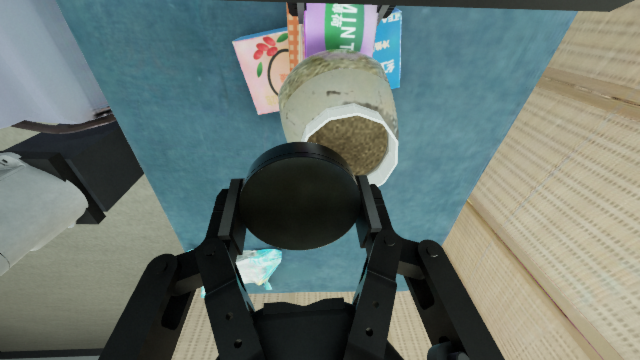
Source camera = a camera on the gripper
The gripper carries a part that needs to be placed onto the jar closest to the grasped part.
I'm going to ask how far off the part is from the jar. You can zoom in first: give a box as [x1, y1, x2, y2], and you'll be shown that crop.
[160, 0, 510, 350]
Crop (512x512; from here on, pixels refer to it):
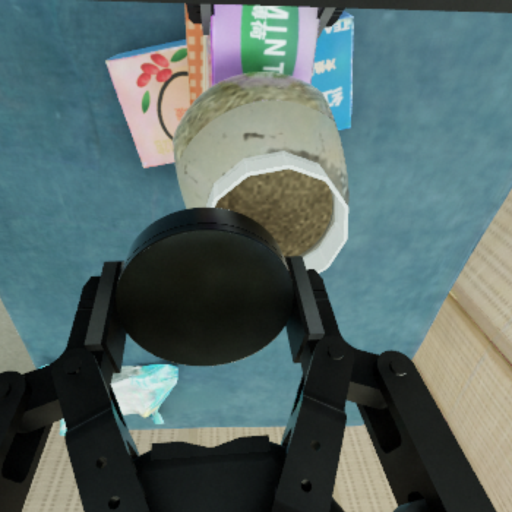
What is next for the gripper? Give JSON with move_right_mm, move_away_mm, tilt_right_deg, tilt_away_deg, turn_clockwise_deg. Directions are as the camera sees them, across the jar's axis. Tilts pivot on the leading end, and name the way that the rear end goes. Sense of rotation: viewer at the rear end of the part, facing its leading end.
{"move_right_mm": 29.5, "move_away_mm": -13.7, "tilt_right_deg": -3, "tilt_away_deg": 4, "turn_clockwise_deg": 0}
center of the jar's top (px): [276, 236]
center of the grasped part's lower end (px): [206, 280]
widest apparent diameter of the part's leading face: 162 px
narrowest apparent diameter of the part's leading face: 130 px
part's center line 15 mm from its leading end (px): [207, 304]
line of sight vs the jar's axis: 34°
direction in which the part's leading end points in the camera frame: [-0.09, -0.55, 0.83]
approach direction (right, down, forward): [-0.04, -0.61, 0.79]
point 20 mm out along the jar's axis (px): [283, 267]
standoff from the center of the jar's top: 7.1 mm
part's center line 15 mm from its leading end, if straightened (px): [205, 306]
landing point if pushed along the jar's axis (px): [206, 269]
